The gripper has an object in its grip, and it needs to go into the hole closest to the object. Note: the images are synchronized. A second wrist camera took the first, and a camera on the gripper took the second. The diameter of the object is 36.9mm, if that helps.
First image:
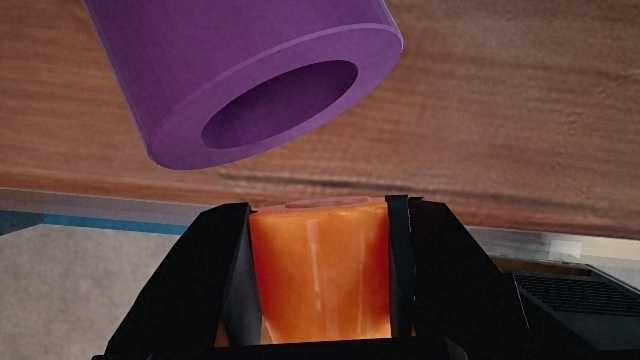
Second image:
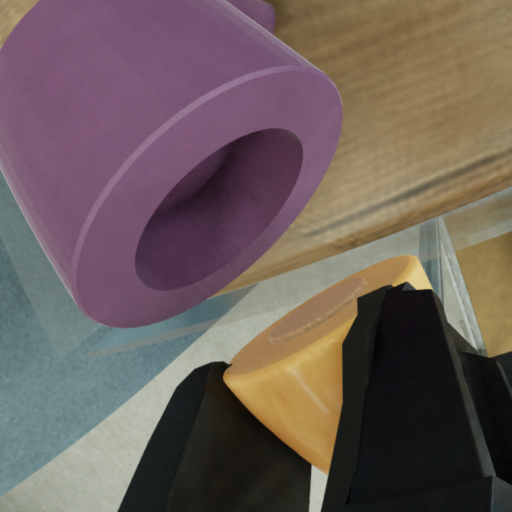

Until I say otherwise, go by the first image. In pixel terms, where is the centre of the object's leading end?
(322, 199)

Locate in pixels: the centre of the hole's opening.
(281, 107)

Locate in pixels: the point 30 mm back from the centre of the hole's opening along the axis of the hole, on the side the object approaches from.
(340, 231)

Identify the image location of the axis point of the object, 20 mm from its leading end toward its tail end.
(330, 293)

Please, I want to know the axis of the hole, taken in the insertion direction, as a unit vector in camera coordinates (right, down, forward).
[-0.43, -0.89, 0.17]

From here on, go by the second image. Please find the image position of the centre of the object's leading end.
(312, 307)

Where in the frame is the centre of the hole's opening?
(225, 215)

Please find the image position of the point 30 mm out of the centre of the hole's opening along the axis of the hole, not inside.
(347, 339)

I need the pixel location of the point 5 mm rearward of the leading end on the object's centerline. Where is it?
(329, 332)

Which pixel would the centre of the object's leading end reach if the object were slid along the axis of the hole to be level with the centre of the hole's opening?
(225, 217)

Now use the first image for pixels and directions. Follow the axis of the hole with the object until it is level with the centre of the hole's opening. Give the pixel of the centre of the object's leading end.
(279, 109)

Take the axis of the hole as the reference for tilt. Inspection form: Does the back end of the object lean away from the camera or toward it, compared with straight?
The back end leans 11° away from the camera.

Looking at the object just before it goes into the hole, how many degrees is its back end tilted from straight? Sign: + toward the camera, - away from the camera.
-11°

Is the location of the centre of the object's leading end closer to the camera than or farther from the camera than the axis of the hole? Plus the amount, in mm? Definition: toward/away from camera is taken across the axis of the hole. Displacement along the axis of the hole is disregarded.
0 mm

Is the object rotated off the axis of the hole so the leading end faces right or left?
right

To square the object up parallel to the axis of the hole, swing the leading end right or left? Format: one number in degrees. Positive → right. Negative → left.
-21
